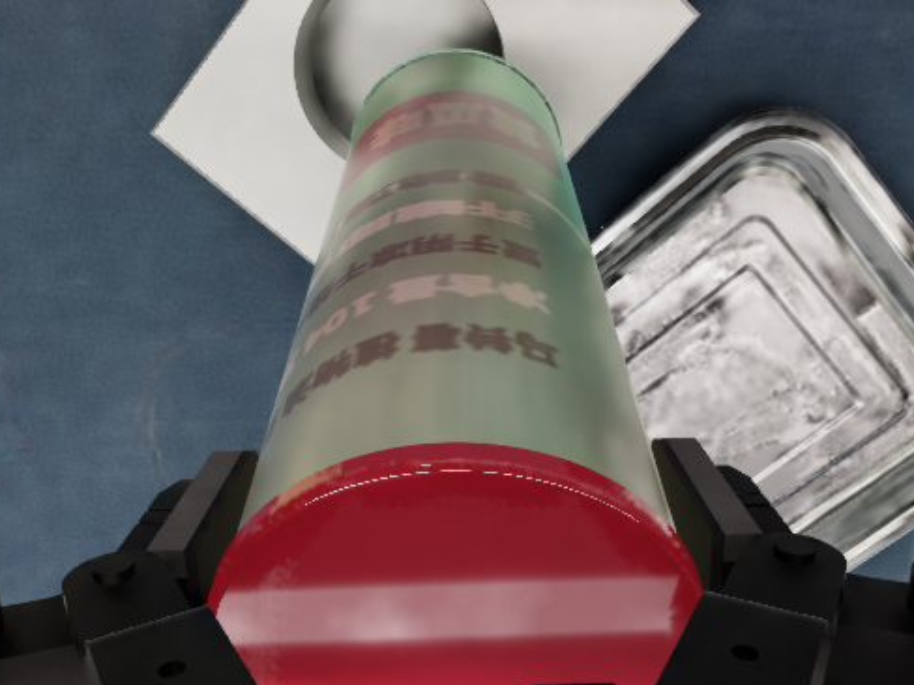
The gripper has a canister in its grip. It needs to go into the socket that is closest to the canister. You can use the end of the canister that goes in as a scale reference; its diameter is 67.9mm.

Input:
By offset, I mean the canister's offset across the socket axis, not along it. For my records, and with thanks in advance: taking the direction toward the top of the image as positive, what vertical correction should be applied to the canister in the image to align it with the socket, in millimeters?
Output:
+25.8 mm
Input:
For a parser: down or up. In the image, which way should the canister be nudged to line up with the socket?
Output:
up
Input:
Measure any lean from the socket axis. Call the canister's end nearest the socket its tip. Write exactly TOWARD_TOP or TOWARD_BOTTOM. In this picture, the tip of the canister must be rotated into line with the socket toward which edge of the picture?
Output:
TOWARD_BOTTOM
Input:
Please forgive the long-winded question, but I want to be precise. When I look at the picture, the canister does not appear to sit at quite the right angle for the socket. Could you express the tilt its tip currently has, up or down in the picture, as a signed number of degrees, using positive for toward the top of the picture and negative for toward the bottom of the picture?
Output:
+12°
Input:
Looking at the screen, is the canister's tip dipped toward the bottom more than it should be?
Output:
No
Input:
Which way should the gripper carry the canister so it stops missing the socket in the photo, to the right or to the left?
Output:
It should carry it to the left.
